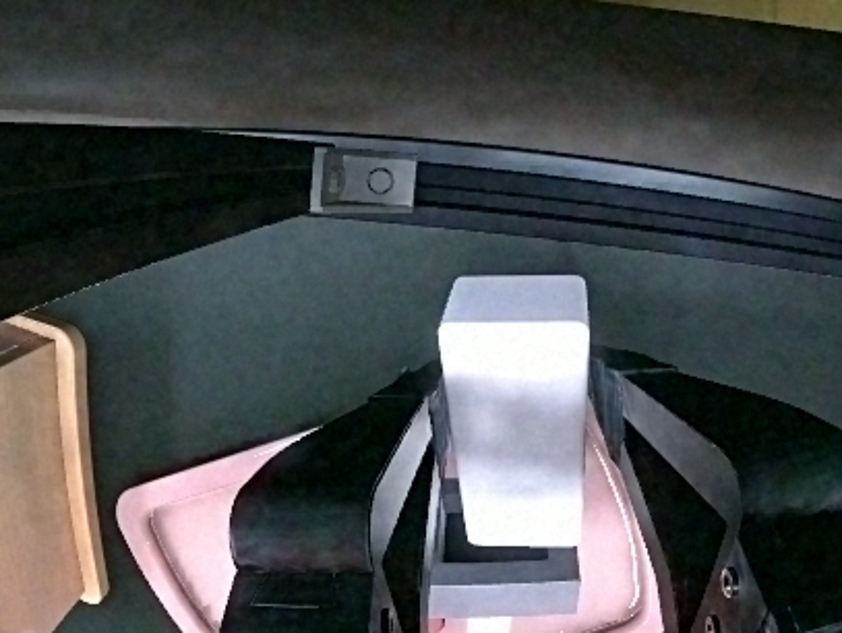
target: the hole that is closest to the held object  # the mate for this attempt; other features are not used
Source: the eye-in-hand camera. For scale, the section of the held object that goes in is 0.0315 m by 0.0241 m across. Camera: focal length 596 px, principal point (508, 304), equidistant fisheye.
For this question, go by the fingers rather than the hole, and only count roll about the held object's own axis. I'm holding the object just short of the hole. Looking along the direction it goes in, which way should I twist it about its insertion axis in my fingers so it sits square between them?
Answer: Counterclockwise

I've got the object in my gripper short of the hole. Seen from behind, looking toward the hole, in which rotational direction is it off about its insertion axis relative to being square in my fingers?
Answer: Clockwise

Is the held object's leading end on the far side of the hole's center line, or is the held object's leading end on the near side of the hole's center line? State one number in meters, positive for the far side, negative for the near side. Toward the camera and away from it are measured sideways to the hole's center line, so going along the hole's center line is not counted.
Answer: 0.0000

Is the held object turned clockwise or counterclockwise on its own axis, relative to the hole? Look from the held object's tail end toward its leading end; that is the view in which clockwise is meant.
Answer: clockwise

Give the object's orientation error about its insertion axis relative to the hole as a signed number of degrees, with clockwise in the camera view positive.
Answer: 5°

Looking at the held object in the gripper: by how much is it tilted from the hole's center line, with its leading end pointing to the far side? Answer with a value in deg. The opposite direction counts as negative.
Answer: -7
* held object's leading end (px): (526, 516)
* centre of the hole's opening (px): (493, 526)
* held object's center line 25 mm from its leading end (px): (523, 455)
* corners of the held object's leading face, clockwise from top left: (478, 485), (578, 486), (579, 548), (468, 546)
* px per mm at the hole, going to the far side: 2.8
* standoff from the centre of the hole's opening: 0.0045 m
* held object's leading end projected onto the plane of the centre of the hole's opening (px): (526, 524)
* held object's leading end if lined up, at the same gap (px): (492, 518)
